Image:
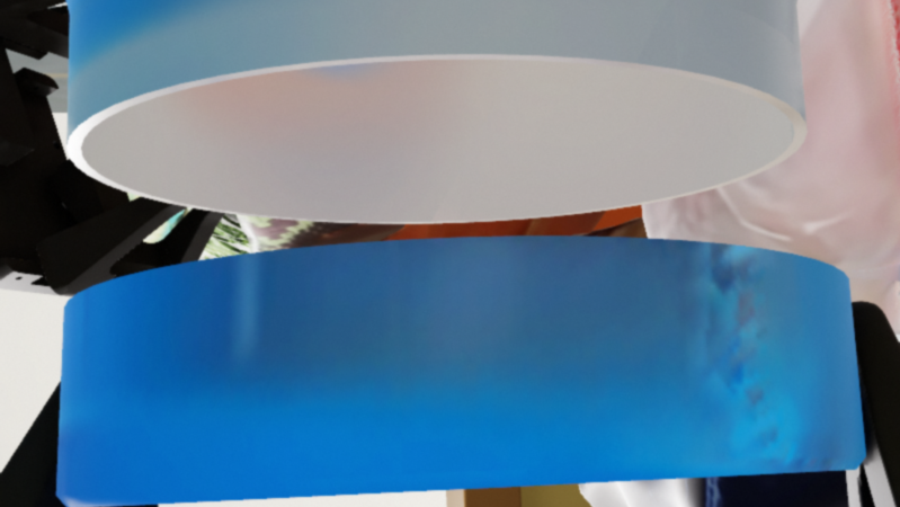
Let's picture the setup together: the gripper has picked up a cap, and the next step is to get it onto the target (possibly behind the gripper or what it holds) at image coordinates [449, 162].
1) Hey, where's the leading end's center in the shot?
(468, 312)

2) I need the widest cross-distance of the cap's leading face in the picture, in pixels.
781

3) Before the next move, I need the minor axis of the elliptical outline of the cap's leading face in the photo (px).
116

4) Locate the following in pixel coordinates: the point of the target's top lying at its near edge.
(442, 53)

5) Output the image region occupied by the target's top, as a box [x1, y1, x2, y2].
[68, 56, 806, 223]

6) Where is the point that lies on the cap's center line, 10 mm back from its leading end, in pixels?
(471, 408)

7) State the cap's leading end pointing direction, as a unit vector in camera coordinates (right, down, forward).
[-0.05, -0.98, 0.21]

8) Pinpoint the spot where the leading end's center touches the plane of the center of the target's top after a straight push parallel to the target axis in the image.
(464, 173)

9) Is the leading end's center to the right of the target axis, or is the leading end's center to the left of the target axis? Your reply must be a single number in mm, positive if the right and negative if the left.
1

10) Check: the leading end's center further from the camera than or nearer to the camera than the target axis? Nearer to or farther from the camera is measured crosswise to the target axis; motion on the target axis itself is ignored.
Further

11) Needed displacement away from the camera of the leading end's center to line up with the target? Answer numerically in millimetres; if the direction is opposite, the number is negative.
-5

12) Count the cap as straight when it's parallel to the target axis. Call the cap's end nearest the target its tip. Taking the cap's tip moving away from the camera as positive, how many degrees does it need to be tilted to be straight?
-2°

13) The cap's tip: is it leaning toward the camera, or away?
away

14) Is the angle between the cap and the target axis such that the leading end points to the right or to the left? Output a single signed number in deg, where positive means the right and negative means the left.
0

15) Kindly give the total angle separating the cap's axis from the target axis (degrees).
2
